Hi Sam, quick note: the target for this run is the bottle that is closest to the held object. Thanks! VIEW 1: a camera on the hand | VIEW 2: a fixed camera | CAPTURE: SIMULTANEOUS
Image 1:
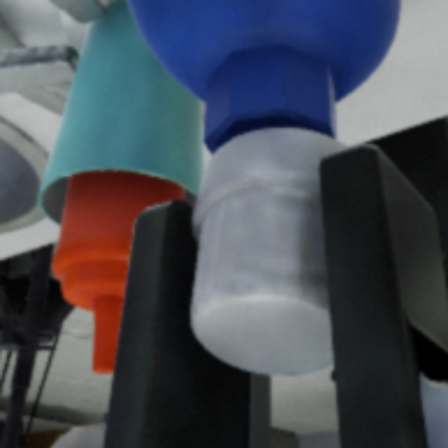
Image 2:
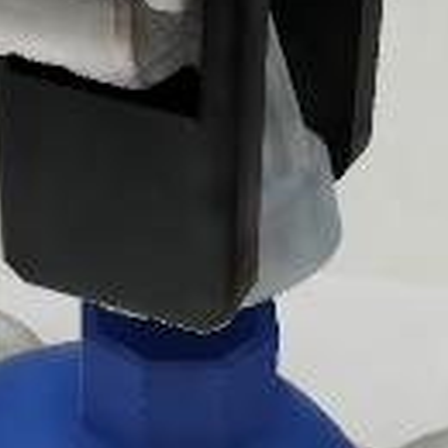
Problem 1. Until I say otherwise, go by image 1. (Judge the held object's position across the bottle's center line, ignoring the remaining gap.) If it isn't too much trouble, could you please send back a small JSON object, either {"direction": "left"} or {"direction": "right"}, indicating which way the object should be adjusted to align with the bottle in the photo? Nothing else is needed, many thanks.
{"direction": "left"}

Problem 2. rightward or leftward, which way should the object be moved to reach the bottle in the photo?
leftward

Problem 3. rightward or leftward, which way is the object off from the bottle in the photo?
rightward

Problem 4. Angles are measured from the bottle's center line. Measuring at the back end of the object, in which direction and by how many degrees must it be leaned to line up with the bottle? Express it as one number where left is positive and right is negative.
-7°

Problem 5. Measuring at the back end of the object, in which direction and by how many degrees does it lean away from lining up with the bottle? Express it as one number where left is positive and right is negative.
+7°

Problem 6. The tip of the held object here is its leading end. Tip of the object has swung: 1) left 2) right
2

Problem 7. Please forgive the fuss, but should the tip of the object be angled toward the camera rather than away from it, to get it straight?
Yes

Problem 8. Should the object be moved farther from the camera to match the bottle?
No
